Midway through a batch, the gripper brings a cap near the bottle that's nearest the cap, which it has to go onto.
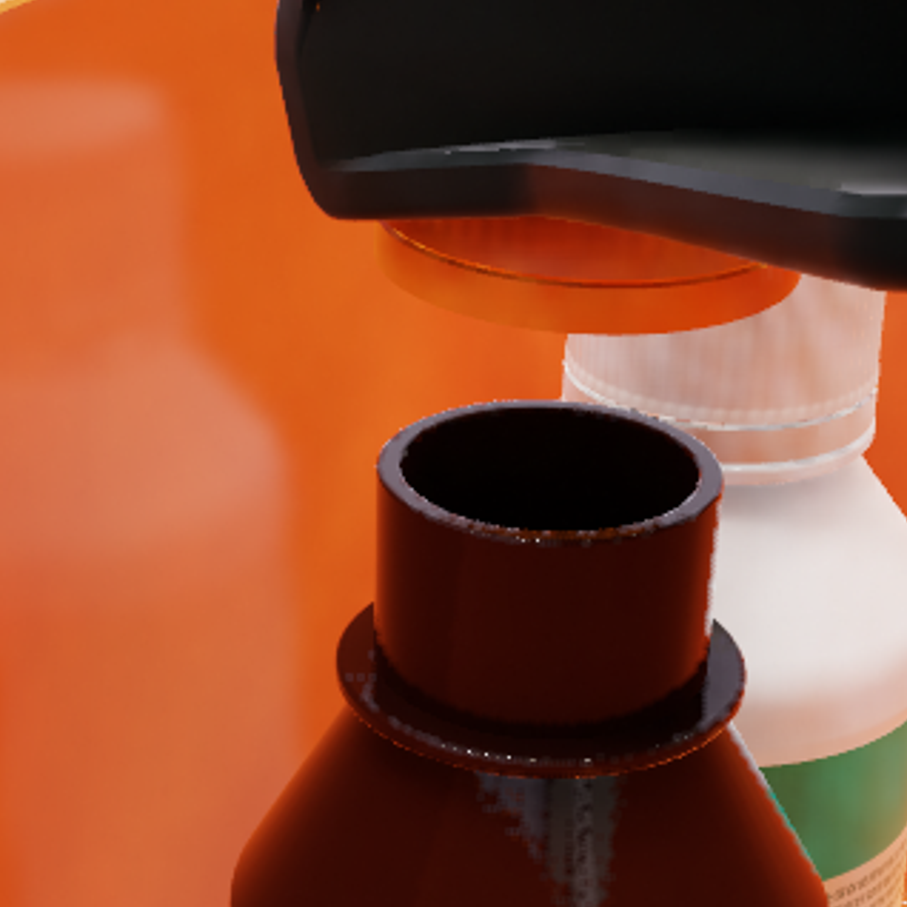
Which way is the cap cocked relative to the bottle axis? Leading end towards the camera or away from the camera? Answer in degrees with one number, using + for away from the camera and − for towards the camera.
+1
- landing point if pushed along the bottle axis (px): (577,433)
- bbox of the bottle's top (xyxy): [374, 397, 723, 542]

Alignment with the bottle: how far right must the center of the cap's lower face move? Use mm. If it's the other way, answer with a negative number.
-2

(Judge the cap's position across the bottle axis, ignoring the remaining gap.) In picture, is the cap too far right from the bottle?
Yes
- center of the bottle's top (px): (549,465)
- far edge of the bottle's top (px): (554,398)
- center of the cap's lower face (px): (586,257)

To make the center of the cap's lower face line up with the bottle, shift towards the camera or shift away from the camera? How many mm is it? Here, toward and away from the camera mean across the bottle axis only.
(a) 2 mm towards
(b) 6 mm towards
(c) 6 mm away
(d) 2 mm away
b

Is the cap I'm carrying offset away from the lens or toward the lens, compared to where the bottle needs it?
It's offset away from the lens.
